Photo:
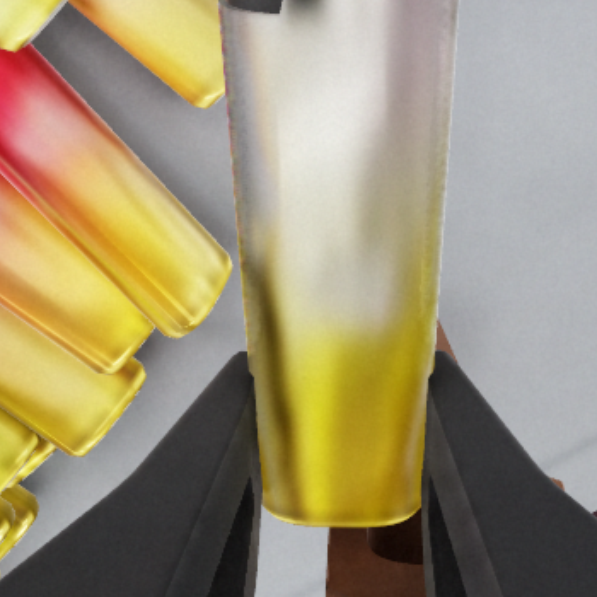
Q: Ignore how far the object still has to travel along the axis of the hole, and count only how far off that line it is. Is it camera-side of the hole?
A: Yes.
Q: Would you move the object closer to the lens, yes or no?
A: No
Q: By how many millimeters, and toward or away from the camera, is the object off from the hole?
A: 0.7 mm toward the camera.
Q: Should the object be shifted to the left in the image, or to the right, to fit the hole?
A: It should be shifted to the right.
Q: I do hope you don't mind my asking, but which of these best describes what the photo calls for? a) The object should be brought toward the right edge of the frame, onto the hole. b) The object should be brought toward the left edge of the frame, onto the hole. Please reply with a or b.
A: a
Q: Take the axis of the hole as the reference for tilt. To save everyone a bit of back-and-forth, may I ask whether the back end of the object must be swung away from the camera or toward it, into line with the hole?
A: Away
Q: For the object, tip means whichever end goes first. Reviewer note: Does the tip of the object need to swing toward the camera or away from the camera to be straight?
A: The tip needs to swing 12.5° toward the camera.
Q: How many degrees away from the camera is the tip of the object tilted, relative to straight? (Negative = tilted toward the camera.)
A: 12.5°
